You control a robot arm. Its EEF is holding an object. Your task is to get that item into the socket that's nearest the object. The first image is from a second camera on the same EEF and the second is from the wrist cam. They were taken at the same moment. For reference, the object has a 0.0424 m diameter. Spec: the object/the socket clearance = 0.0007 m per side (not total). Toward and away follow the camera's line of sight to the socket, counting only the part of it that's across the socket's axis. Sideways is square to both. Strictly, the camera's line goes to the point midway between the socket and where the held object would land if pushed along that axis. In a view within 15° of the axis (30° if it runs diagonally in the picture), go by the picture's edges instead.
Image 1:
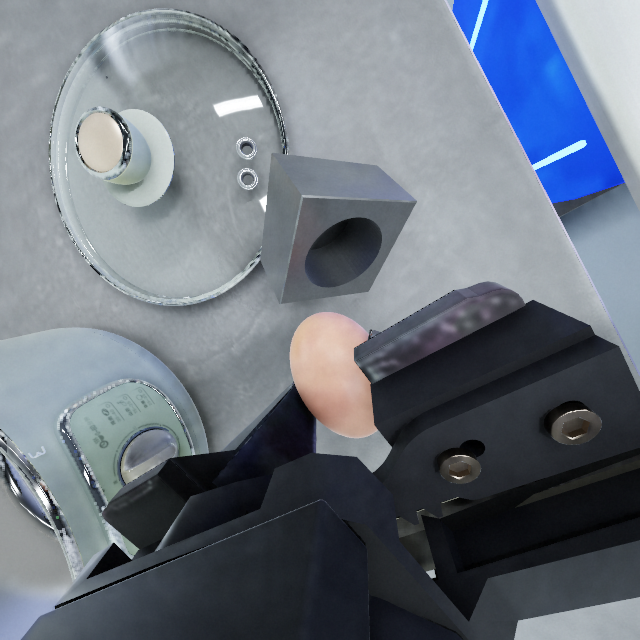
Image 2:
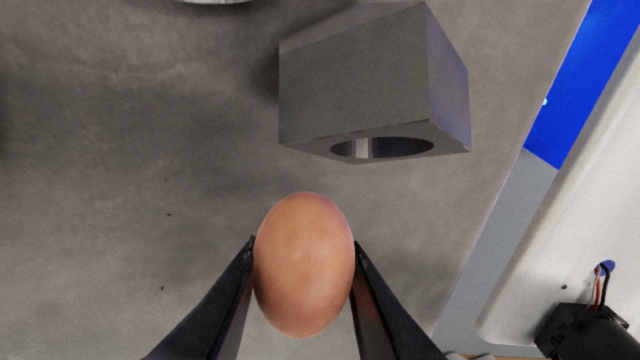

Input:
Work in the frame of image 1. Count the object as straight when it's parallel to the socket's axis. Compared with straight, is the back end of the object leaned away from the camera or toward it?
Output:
Away from the camera
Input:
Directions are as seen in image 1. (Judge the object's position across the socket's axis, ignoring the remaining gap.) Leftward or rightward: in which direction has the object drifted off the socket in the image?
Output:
Leftward
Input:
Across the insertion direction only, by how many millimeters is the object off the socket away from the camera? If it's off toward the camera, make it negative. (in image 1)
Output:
+6 mm
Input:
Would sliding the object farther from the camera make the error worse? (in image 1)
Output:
Yes
